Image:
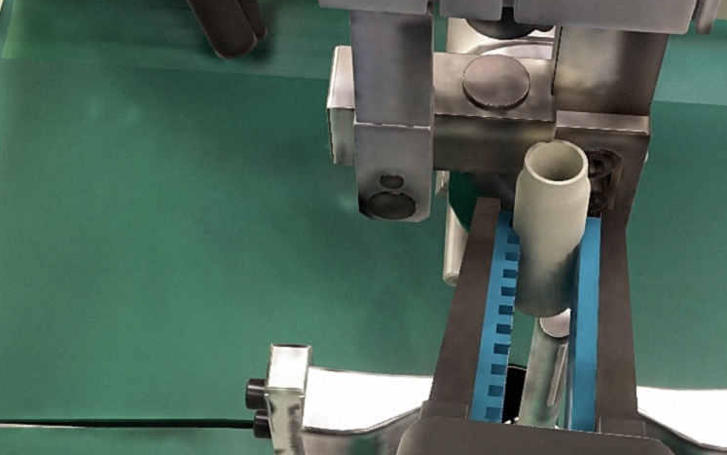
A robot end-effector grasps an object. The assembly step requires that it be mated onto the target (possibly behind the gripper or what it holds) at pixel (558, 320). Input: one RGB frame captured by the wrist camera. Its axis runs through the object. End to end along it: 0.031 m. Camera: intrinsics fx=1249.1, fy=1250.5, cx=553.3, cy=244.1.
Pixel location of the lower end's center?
(540, 293)

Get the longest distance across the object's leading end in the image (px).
67 px

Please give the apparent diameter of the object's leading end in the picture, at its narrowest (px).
52 px

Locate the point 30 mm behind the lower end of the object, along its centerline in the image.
(556, 164)

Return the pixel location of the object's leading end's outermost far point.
(546, 267)

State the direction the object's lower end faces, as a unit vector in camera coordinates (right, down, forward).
[-0.08, 0.65, 0.75]

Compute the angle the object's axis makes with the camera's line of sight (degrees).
39 deg

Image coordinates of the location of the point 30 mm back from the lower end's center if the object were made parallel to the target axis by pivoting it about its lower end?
(559, 190)

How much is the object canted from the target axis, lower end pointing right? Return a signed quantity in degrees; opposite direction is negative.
2

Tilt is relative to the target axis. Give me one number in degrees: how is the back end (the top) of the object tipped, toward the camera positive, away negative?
-9°

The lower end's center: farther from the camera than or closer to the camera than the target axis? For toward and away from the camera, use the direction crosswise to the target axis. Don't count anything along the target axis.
farther

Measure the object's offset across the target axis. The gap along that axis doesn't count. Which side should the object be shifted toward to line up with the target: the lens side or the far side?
the lens side
